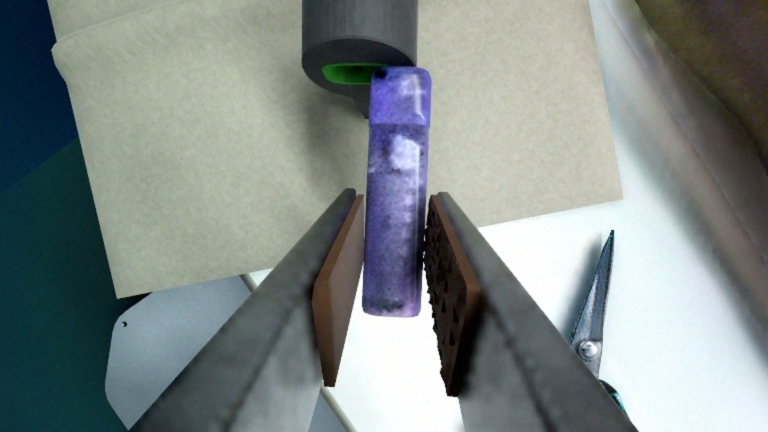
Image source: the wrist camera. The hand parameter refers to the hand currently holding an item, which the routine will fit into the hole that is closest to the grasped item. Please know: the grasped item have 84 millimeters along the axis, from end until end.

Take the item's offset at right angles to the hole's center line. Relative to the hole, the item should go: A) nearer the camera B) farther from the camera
B
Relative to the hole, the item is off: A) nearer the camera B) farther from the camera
A
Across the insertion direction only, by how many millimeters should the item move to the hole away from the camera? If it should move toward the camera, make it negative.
+4.0 mm
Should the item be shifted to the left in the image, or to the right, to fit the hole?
It should be shifted to the left.
